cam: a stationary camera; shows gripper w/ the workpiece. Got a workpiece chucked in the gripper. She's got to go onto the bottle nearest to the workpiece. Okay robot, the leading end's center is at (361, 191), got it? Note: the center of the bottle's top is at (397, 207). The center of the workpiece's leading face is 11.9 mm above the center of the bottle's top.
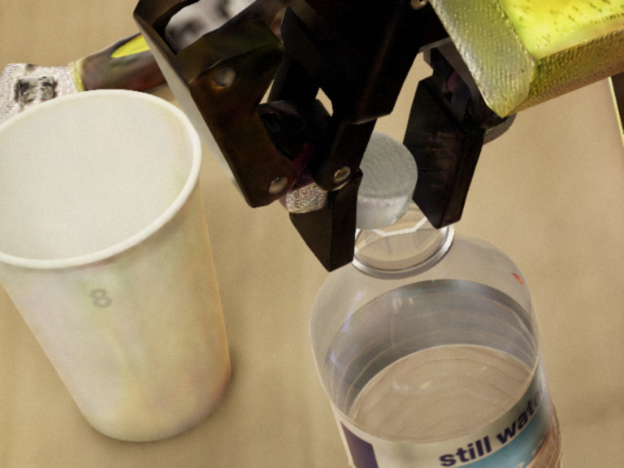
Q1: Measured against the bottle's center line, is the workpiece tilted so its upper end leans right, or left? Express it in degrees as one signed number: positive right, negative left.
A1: 16
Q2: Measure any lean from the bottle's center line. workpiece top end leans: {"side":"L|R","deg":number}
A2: {"side":"R","deg":16}
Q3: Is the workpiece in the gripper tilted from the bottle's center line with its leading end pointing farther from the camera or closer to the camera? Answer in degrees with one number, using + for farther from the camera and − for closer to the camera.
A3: 9
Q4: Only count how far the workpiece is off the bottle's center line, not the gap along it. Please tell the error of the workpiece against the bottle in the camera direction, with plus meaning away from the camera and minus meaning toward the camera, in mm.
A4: -3 mm
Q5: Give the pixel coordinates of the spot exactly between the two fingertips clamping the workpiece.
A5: (372, 223)
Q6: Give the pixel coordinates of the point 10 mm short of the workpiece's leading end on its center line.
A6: (365, 166)
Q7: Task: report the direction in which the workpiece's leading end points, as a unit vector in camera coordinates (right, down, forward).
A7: [-0.09, 0.62, 0.78]
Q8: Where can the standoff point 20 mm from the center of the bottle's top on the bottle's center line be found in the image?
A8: (383, 153)
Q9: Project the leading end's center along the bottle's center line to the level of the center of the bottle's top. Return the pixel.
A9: (369, 223)
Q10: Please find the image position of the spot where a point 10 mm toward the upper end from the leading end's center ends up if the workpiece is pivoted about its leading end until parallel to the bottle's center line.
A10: (354, 163)
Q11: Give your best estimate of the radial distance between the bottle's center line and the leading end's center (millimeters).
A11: 9 mm
